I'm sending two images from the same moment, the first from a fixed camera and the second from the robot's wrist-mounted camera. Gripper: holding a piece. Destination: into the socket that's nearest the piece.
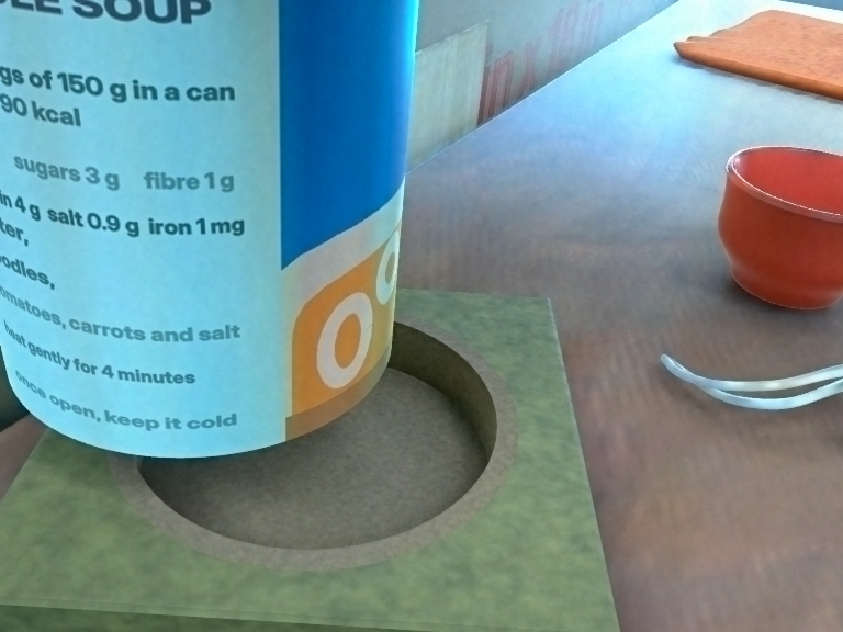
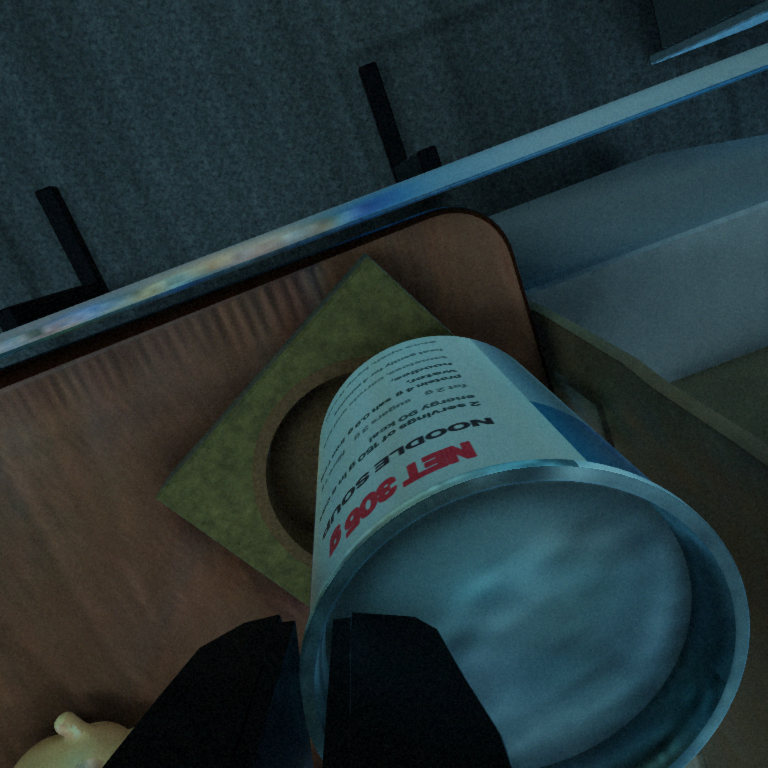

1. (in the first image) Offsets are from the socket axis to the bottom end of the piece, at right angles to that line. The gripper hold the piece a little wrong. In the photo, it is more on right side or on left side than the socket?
Left side
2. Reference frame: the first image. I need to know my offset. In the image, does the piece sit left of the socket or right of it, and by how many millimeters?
Left of it, 18 mm
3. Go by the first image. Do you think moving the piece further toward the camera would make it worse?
No
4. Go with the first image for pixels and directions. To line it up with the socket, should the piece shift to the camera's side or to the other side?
the camera's side
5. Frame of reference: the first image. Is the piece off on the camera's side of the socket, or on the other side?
the other side
